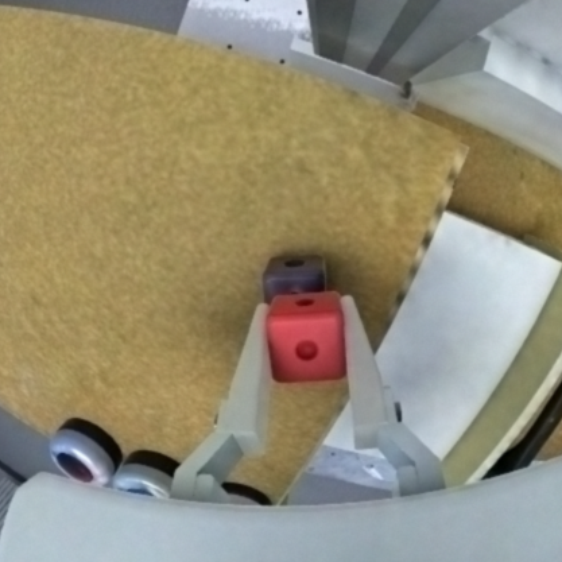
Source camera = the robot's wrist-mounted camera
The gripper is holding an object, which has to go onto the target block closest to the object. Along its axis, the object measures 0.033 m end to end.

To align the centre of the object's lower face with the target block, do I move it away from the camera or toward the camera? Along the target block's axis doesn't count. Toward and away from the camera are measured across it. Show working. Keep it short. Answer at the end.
Leading end at (308, 323), target block at (294, 303)
Gap along the axis ≈ 15.8 mm
Pushed straight on, it lands at (310, 309)
Its miss has a component of 4.5 px away from the camera
Scale that way ≈ 1.65 px/mm
Offset = 4.5 / 1.65 = 2.7 mm
So: toward
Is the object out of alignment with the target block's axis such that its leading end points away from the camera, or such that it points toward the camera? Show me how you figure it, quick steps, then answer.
If it were straight, the object would be seen about 28° from end-on
It's seen about 21° from end-on
Its back end leans 28 - 21 = 7° toward the camera, so its leading end points away from the camera
So: away
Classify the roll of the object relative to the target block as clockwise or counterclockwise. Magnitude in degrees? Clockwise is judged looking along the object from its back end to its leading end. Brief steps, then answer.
Across its leading end, its midline runs from (276, 325) to (340, 320)
Matched to the target block, that would run from (276, 324) to (340, 321)
So it's rolled about 2° counterclockwise
So: counterclockwise, 2 deg
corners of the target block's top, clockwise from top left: (261, 275), (323, 273), (325, 328), (267, 329)
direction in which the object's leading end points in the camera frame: [0.11, -0.08, 0.99]
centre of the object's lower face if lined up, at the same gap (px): (291, 316)
